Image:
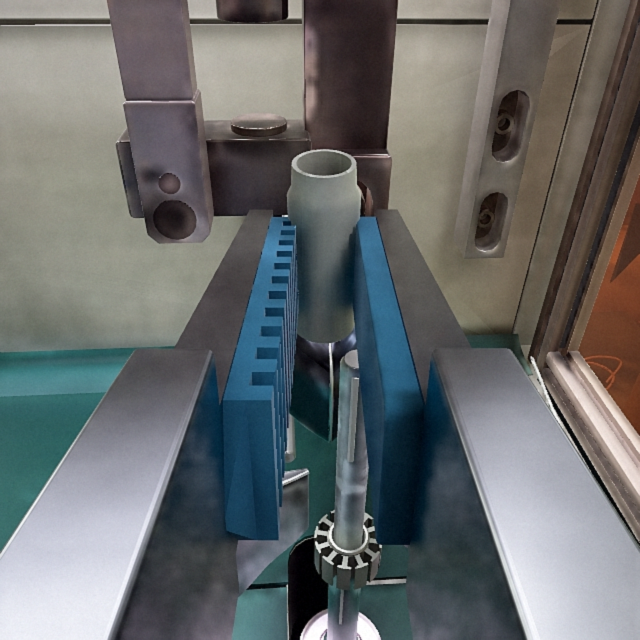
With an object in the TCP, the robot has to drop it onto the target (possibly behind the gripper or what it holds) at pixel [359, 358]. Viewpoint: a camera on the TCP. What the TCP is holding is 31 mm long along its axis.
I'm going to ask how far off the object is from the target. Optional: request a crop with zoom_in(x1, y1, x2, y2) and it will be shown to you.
zoom_in(160, 180, 490, 510)
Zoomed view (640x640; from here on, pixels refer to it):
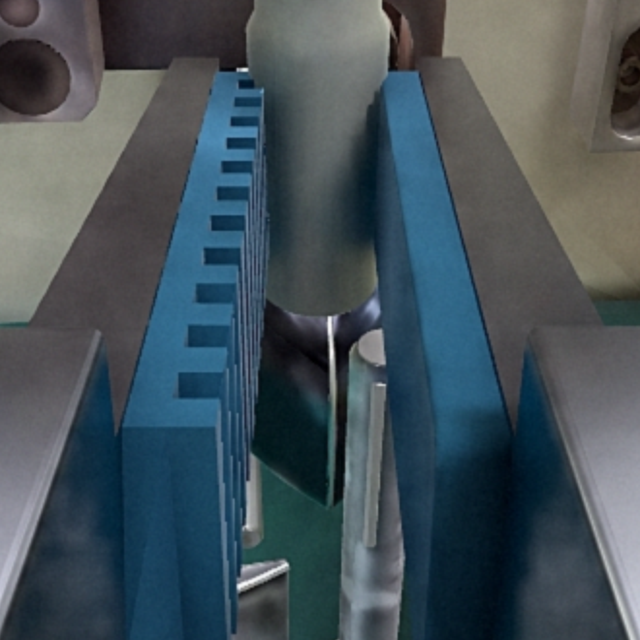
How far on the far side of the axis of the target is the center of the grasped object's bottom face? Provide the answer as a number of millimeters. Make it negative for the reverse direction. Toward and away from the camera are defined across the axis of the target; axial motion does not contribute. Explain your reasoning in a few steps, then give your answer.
Leading end at x=317, y=279, target at x=386, y=346
Gap along the axis ≈ 11.5 mm
Pushed straight on, it lands at x=316, y=375
Its miss has a component of 31.6 px nearer to the camera
Scale that way ≈ 6.47 px/mm
Offset = 31.6 / 6.47 = 4.9 mm
=> -4.9
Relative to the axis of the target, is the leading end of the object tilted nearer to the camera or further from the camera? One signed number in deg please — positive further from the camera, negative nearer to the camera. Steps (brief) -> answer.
If it were straight, the object would be seen about 54° from end-on
It's seen about 49° from end-on
Its upper end leans 54 - 49 = 5° nearer to the camera, so its leading end points further from the camera
=> 5
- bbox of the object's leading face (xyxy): [257, 241, 377, 321]
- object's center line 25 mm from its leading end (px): x=317, y=34
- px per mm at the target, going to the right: 9.9
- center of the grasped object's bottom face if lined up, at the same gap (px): x=392, y=252
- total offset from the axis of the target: 8.4 mm
